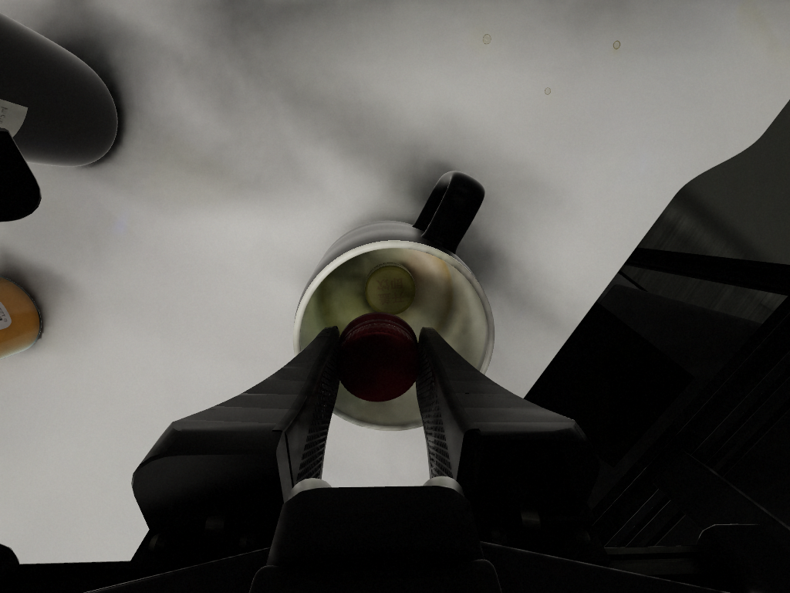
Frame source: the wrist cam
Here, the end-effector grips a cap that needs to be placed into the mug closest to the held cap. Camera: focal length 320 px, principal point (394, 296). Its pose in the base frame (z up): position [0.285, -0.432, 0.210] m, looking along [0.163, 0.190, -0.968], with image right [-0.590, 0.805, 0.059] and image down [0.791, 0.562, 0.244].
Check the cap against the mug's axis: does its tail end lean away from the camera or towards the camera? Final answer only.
Away

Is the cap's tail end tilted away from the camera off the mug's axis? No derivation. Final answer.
Yes

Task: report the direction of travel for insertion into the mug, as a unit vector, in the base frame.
[0.00, 0.00, -1.00]

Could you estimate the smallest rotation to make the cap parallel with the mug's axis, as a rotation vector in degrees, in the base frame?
[3, -4, 0]

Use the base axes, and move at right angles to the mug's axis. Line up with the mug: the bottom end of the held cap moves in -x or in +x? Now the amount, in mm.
-x, 4.2 mm

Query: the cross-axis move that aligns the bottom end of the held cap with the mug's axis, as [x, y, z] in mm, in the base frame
[-4.2, 5.7, 0.0]

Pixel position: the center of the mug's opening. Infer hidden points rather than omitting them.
(395, 343)

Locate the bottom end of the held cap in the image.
(378, 349)

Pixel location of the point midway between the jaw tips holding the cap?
(378, 347)

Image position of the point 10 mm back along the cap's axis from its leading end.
(378, 362)

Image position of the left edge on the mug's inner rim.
(300, 352)

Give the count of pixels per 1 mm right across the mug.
2.5

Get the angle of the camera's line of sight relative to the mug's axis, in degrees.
23°

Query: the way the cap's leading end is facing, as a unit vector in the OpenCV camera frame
[-0.06, -0.32, 0.95]

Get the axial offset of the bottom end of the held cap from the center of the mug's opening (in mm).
5.1 mm

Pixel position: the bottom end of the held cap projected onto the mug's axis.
(396, 348)

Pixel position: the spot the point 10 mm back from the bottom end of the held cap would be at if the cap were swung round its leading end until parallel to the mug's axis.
(378, 360)

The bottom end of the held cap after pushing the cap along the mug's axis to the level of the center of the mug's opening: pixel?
(378, 344)
